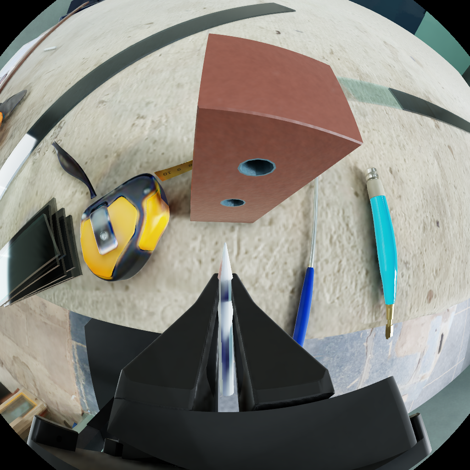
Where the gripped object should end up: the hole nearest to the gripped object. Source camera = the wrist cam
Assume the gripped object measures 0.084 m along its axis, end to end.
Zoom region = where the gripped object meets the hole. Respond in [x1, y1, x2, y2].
[150, 170, 290, 310]
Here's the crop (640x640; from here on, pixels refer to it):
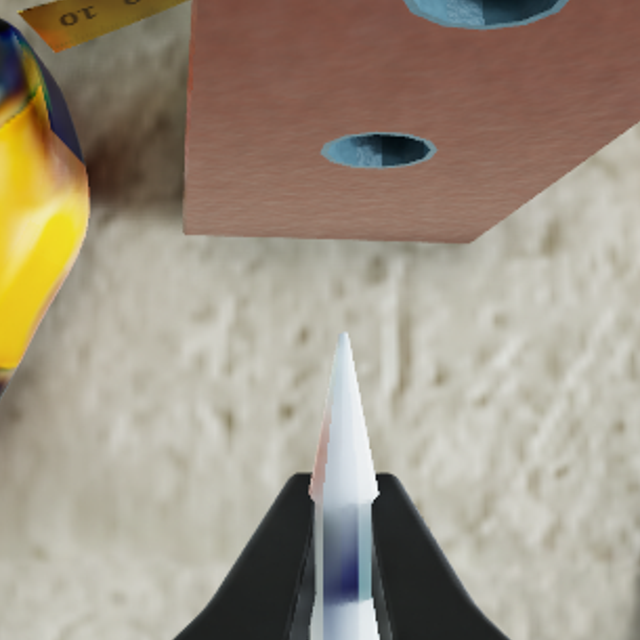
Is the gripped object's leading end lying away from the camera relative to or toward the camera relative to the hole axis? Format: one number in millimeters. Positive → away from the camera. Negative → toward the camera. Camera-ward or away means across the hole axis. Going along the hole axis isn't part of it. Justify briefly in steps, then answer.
Leading end at (343, 333), hole at (378, 151)
Gap along the axis ≈ 23.4 mm
Pushed straight in, it lands at (341, 131)
Its miss has a component of 20.0 px toward the camera
Scale that way ≈ 2.71 px/mm
Offset = 20.0 / 2.71 = 7.4 mm
Answer: -7.4
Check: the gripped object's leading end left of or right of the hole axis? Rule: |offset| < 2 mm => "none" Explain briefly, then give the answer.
Leading end at (343, 333), hole at (378, 151)
Gap along the axis ≈ 23.4 mm
Pushed straight in, it lands at (341, 131)
Its miss has a component of 36.8 px left
Scale that way ≈ 8.37 px/mm
Offset = 36.8 / 8.37 = 4.4 mm
Answer: left
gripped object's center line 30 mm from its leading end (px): (344, 605)
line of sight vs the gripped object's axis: 83 degrees
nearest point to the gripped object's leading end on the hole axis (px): (381, 340)
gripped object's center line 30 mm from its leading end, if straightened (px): (347, 605)
